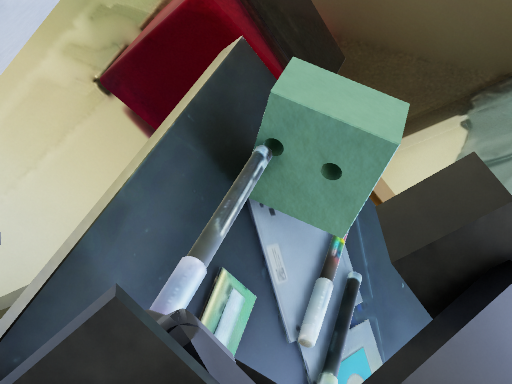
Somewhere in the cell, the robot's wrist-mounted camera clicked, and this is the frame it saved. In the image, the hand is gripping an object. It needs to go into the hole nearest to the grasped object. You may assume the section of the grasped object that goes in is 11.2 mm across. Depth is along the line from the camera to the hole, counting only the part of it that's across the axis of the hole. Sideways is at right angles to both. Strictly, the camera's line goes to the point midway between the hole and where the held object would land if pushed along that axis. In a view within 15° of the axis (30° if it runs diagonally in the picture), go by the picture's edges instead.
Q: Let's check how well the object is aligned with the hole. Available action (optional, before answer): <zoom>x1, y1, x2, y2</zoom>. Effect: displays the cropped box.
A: <zoom>220, 120, 320, 220</zoom>
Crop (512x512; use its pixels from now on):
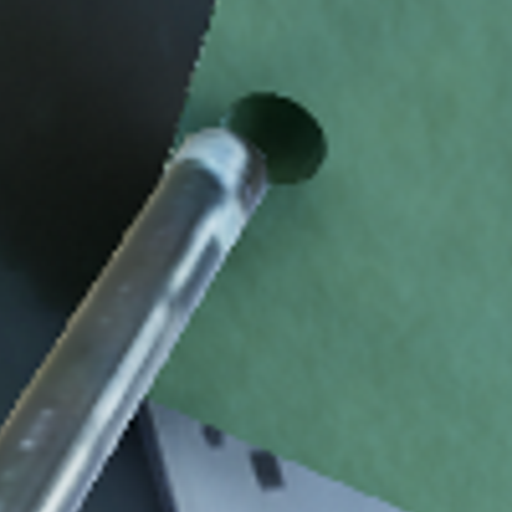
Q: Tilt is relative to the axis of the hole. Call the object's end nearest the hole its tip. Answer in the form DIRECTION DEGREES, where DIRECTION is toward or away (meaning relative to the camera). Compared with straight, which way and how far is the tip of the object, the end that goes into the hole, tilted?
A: away 3
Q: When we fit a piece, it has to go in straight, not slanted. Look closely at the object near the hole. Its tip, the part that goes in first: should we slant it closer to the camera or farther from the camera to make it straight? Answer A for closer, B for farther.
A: A
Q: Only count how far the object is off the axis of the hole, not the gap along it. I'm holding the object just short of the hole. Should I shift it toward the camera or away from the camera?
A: I should shift it toward the camera.
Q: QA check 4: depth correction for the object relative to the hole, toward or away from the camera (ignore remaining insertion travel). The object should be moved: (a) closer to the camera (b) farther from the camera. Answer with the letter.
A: a
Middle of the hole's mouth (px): (273, 139)
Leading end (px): (225, 165)
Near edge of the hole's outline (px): (295, 101)
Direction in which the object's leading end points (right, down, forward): [0.34, -0.60, 0.73]
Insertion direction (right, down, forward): [0.34, -0.64, 0.69]
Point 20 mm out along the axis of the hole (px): (215, 243)
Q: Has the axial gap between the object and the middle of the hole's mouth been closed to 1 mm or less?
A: No
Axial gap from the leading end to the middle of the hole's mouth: 0.003 m
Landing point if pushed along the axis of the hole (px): (233, 150)
